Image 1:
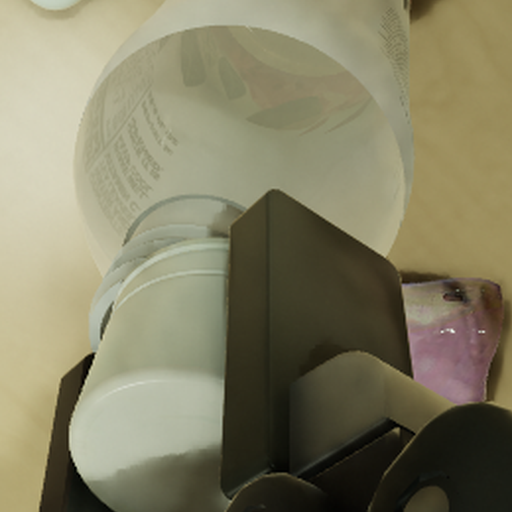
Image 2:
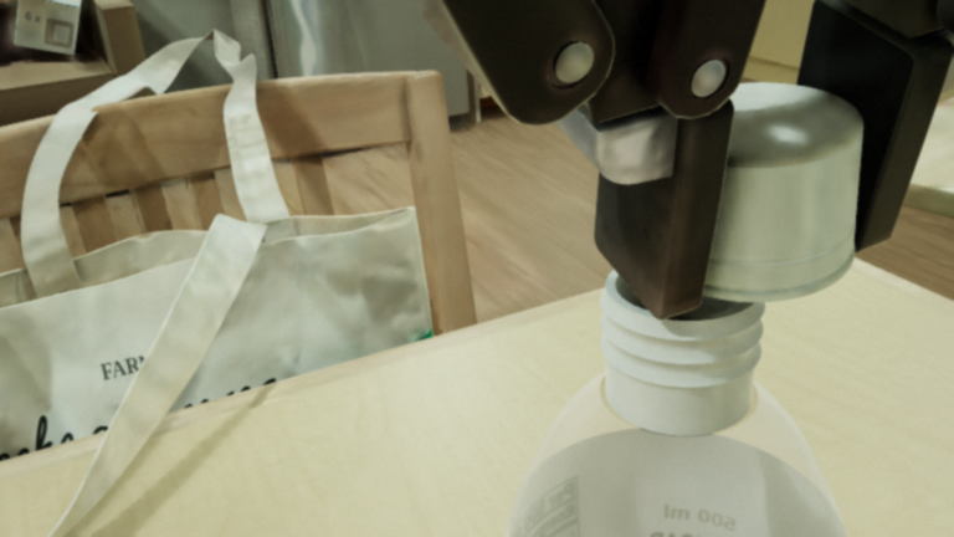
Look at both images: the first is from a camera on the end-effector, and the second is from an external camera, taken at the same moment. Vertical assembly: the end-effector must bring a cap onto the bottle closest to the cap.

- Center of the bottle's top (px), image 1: (174, 347)
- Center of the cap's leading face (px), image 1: (233, 336)
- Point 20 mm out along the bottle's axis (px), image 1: (139, 441)
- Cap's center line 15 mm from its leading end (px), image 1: (211, 419)
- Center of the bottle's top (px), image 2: (681, 284)
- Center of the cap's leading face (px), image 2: (748, 249)
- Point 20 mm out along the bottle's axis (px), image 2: (686, 169)
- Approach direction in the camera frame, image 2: [0.06, 0.90, 0.42]
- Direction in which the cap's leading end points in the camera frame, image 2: [0.12, 0.85, 0.51]
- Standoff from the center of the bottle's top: 4.9 mm
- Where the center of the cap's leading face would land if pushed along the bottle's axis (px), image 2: (746, 276)
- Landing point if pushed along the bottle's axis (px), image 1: (239, 315)

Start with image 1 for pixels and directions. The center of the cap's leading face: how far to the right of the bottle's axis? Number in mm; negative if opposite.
+7.0

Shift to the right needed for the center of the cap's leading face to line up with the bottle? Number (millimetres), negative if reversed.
-7.0

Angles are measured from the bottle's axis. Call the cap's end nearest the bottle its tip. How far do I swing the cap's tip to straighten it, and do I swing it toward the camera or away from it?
6°, away from the camera

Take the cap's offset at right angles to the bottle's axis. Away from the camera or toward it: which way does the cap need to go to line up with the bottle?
away

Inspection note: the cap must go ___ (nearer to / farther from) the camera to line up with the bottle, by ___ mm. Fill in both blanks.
Farther from, 8.7 mm
